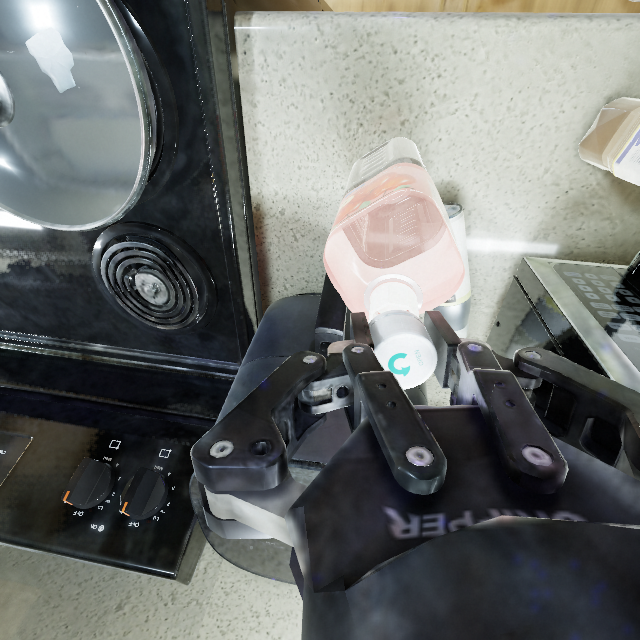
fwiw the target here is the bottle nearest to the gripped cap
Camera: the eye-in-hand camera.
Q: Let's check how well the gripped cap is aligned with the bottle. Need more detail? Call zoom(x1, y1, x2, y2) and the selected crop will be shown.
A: zoom(320, 260, 450, 390)
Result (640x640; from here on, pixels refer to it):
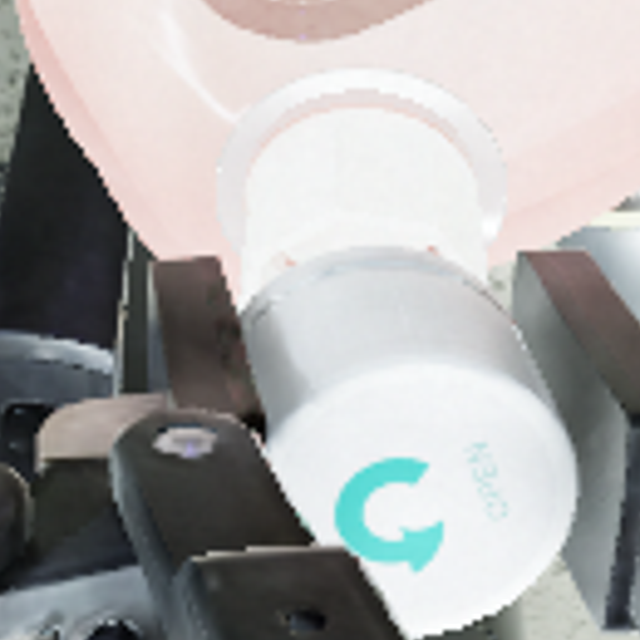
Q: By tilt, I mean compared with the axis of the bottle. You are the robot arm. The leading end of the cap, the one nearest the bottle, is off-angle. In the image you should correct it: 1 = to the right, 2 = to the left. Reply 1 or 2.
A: 1
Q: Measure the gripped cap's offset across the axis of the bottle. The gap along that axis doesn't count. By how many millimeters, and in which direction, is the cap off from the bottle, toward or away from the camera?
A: 3.6 mm away from the camera
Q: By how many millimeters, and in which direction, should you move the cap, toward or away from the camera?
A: 3.6 mm toward the camera
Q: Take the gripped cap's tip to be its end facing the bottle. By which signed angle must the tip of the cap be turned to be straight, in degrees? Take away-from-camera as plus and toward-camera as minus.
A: -9.1°
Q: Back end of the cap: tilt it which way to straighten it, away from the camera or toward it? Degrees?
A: Away from the camera, 9.1°
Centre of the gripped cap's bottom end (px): x=367, y=381
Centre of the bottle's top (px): x=359, y=312
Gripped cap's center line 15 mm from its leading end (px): x=395, y=458
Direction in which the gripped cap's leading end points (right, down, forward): [0.02, -0.44, 0.90]
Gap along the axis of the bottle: 7.0 mm
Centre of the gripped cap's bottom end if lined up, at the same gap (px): x=359, y=353
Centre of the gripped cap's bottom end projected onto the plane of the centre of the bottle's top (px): x=366, y=339
